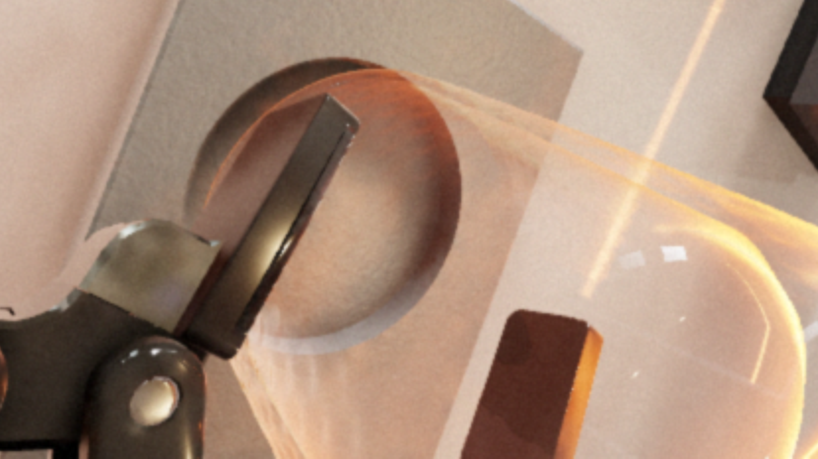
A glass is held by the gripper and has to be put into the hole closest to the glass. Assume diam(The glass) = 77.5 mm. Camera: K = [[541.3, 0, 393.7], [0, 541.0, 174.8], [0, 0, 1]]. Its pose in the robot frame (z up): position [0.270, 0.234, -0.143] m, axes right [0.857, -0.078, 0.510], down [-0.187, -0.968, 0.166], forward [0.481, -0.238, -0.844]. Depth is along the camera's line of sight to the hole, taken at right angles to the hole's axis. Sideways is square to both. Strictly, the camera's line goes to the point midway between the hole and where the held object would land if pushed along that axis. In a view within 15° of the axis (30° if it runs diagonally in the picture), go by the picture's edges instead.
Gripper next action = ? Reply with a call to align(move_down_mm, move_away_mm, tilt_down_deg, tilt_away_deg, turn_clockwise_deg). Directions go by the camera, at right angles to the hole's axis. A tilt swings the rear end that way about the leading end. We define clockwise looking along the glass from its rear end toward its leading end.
align(-2.1, 0.5, -6, 2, 0)

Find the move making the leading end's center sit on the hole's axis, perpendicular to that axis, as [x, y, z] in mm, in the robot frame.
[1.7, 1.3, 0.0]

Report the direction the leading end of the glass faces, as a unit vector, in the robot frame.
[0.09, 0.07, -0.99]

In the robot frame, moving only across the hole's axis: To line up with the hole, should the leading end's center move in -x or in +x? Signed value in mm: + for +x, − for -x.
+2
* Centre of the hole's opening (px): [341, 211]
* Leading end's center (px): [372, 237]
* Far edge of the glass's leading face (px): [481, 295]
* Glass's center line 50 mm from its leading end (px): [502, 352]
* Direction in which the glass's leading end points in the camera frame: [-0.43, -0.25, 0.87]
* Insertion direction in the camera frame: [-0.51, -0.17, 0.84]
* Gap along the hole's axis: 20 mm
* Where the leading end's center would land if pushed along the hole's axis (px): [336, 217]
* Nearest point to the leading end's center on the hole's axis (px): [378, 230]
